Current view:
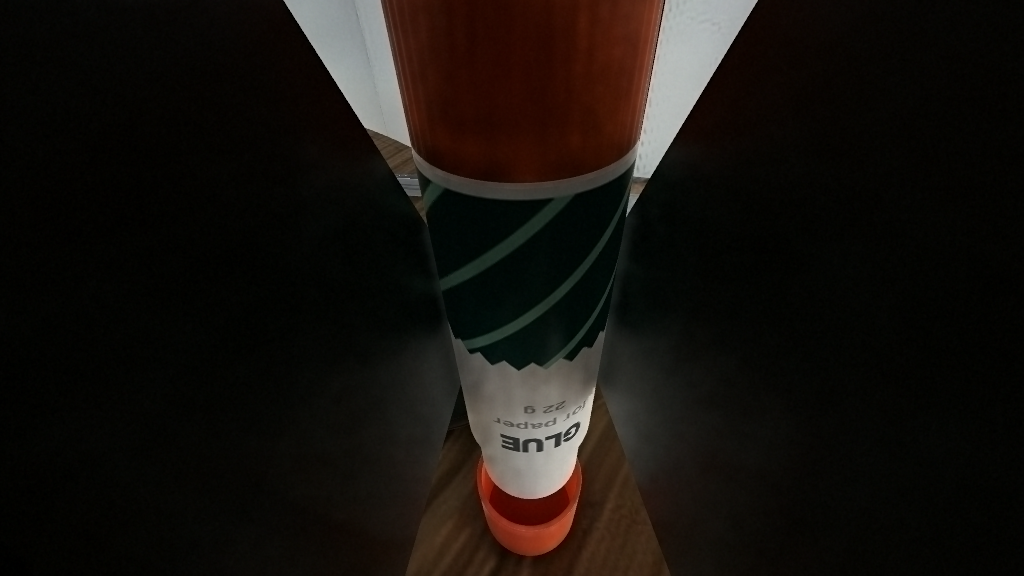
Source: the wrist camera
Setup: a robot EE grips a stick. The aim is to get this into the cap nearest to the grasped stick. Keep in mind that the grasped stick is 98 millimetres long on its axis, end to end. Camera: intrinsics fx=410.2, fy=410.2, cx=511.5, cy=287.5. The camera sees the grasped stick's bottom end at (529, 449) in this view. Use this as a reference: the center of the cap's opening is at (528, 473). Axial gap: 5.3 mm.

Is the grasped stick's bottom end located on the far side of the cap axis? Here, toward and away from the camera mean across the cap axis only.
yes
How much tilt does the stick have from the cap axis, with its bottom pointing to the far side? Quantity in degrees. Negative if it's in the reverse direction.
-2
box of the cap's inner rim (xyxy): [481, 427, 576, 526]
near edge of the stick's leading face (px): (529, 499)
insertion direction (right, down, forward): [0.03, 0.71, 0.71]
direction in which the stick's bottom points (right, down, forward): [0.04, 0.73, 0.68]
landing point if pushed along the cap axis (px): (529, 458)
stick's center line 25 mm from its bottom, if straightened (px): (529, 398)
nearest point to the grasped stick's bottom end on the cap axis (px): (528, 464)
